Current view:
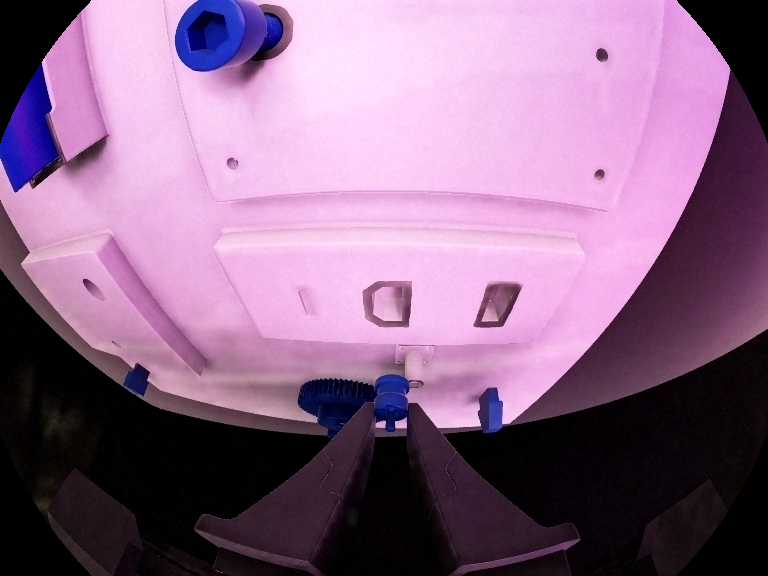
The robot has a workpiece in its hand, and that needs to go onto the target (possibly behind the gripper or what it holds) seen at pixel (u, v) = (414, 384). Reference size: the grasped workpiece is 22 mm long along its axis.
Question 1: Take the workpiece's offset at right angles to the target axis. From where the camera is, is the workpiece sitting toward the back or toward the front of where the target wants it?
front
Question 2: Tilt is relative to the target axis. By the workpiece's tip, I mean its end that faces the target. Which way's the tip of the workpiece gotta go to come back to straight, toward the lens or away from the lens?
Toward
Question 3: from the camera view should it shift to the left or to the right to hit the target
to the right
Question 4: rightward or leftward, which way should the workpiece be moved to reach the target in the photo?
rightward
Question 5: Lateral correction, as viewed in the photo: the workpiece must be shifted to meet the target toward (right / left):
Right
